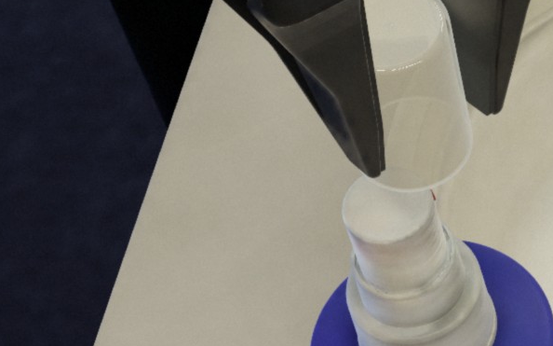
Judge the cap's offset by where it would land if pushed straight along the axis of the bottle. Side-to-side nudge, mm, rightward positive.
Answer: -8.0 mm
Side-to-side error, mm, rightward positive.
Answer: 8.0 mm
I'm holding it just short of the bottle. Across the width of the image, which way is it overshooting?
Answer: To the right.
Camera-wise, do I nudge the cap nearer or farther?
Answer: nearer
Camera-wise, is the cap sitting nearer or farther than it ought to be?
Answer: farther
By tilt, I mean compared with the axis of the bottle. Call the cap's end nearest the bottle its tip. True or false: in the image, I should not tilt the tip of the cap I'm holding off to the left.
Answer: True
